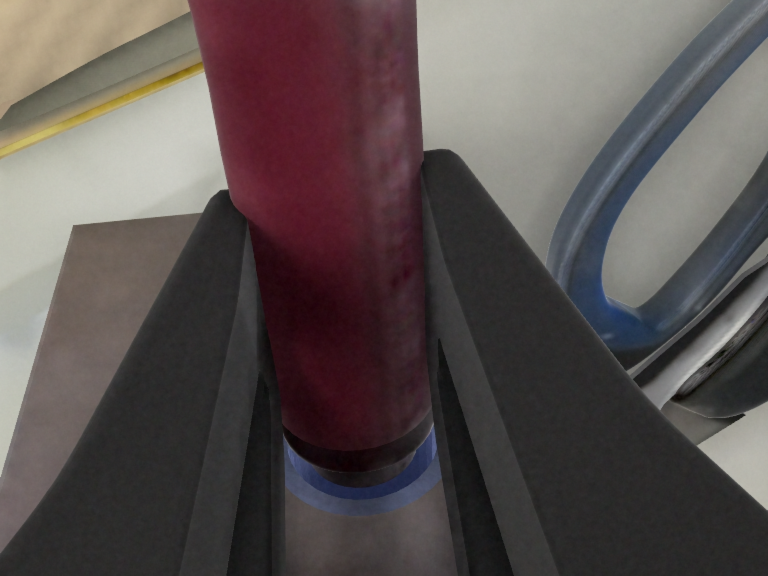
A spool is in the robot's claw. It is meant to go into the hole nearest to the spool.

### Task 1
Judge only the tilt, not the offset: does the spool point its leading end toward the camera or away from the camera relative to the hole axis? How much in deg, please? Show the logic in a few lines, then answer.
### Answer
If it were straight, the spool would be seen about 37° from end-on
It's seen about 41° from end-on
Its rear end leans 41 - 37 = 4° away from the camera, so its leading end points toward the camera
Answer: Toward, 4°

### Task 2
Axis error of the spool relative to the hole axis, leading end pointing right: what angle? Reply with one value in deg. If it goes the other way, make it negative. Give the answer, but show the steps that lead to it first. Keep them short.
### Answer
Leading end at (362, 444)
30 mm back along its center line: (332, 211)
If it were straight, that would be at (335, 223)
The difference has a component of 1.3 px left
At about 11.98 px/mm, that's 1.3 / 11.98 = 0.1 mm
Its rear end leans asin(0.1 / 30) = 0° that way
Answer: 0

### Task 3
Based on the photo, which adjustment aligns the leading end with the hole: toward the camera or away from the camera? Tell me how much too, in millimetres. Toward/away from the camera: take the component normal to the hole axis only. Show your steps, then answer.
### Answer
Leading end at (362, 444), hole at (363, 434)
Gap along the axis ≈ 5.3 mm
Pushed straight in, it lands at (365, 473)
Its miss has a component of 39.4 px toward the camera
Scale that way ≈ 7.25 px/mm
Offset = 39.4 / 7.25 = 5.4 mm
Answer: Away, 5.4 mm
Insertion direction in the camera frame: [0.06, 0.73, 0.68]
